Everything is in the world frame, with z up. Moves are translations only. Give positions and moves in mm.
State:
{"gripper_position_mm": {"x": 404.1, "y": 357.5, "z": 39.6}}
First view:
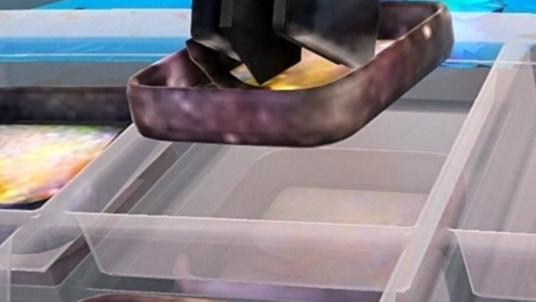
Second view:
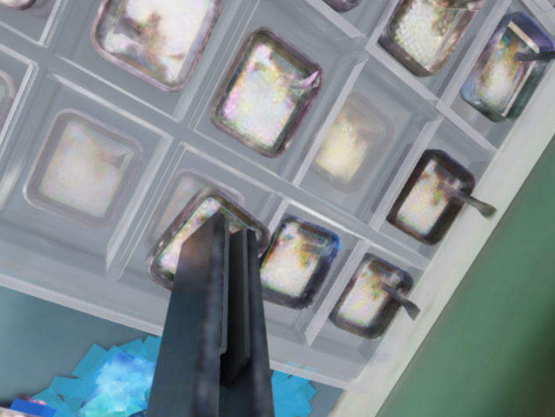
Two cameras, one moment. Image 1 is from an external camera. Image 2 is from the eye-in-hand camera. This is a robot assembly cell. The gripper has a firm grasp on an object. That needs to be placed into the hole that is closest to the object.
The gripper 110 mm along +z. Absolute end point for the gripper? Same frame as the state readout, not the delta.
{"x": 404.1, "y": 357.5, "z": 149.6}
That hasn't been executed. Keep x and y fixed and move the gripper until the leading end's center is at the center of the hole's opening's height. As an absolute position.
{"x": 404.1, "y": 357.5, "z": 36.6}
